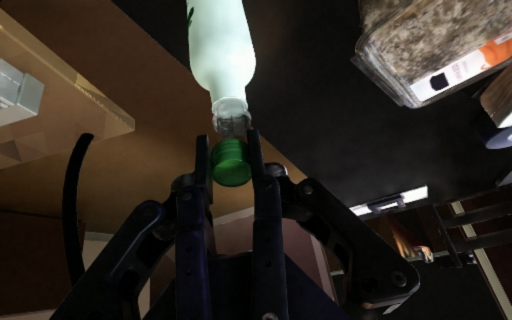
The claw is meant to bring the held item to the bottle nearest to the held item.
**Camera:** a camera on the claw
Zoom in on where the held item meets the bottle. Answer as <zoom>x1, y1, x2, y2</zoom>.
<zoom>180, 110, 280, 210</zoom>
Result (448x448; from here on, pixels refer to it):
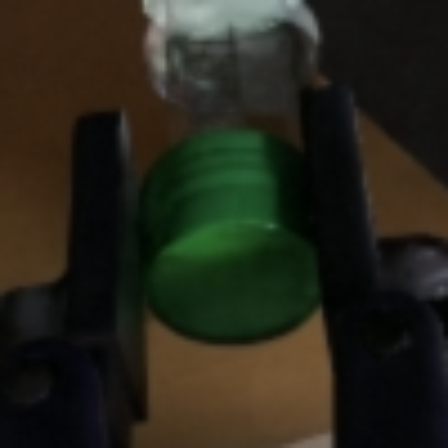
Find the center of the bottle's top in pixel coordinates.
[247, 147]
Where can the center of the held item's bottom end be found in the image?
[231, 193]
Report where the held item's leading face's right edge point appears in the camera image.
[324, 184]
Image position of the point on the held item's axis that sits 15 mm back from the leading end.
[236, 275]
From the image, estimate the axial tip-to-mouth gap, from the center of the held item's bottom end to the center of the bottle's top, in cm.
0.7 cm
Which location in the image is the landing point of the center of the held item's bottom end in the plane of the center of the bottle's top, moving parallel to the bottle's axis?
[225, 150]
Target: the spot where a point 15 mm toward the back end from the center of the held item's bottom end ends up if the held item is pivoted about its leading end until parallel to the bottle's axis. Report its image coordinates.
[244, 292]
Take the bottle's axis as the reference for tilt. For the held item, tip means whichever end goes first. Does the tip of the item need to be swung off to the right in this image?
No.
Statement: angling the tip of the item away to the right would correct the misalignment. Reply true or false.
false
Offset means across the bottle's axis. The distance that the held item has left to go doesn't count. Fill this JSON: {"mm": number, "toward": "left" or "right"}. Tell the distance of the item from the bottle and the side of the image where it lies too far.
{"mm": 3, "toward": "left"}
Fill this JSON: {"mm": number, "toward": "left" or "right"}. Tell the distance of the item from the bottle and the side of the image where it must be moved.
{"mm": 3, "toward": "right"}
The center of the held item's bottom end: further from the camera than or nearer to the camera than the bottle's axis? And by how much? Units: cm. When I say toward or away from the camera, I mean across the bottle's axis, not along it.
0.0 cm
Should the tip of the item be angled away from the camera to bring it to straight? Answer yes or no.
no
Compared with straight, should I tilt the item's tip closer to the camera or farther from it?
Closer to the camera.
